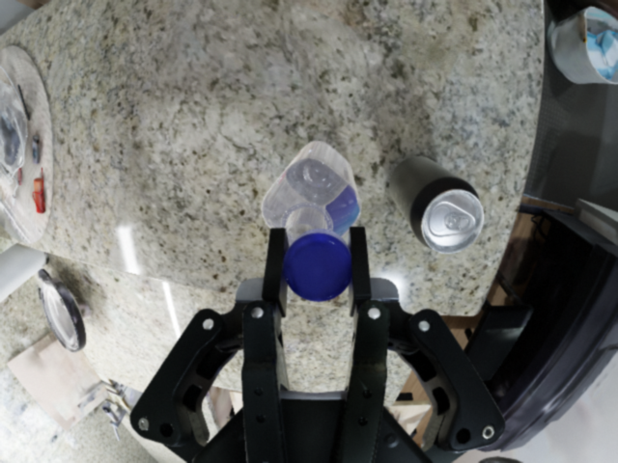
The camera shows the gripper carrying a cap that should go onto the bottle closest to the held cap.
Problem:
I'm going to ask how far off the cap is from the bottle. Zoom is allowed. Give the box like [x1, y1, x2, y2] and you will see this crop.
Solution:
[250, 190, 410, 350]
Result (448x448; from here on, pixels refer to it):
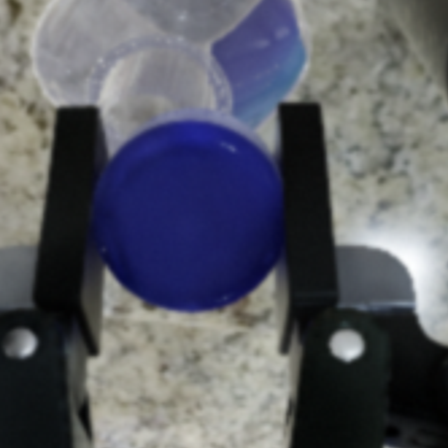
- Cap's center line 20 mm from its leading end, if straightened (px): (187, 259)
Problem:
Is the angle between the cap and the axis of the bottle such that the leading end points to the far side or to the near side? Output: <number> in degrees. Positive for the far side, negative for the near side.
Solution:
+19
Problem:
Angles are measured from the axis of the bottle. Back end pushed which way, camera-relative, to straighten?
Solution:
Away from the camera.
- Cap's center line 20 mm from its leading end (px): (189, 220)
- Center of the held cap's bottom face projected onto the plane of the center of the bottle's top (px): (198, 148)
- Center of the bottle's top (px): (148, 144)
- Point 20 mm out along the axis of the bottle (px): (136, 195)
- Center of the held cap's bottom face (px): (193, 195)
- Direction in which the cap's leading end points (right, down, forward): [0.07, -0.09, 0.99]
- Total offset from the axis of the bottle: 10 mm
